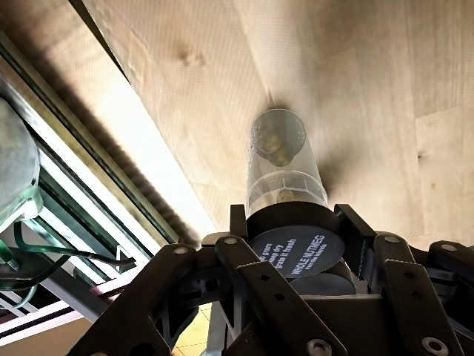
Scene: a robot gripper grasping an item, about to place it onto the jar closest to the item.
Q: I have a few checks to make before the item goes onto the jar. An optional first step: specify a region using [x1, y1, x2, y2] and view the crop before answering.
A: [210, 140, 370, 300]
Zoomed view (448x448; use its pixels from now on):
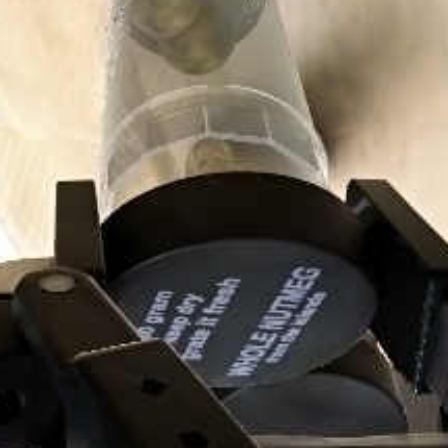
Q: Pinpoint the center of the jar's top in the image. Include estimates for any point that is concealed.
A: (216, 225)
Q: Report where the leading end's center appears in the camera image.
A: (223, 257)
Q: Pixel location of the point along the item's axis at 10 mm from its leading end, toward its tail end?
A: (230, 305)
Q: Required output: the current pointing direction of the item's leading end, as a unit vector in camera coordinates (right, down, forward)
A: [0.00, -0.73, 0.69]
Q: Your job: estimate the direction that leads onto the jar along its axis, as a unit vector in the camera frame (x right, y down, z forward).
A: [0.04, -0.57, 0.82]
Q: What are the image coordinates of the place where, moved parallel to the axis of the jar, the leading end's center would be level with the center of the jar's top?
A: (219, 226)
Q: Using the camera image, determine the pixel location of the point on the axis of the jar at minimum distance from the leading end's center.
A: (220, 256)
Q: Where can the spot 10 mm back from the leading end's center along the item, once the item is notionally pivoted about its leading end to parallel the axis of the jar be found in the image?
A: (228, 298)
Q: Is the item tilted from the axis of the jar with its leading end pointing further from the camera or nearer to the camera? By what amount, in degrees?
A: 12.4° nearer
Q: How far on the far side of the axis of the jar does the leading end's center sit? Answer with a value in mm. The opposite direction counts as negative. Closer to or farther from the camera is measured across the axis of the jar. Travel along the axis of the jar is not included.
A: 0.4
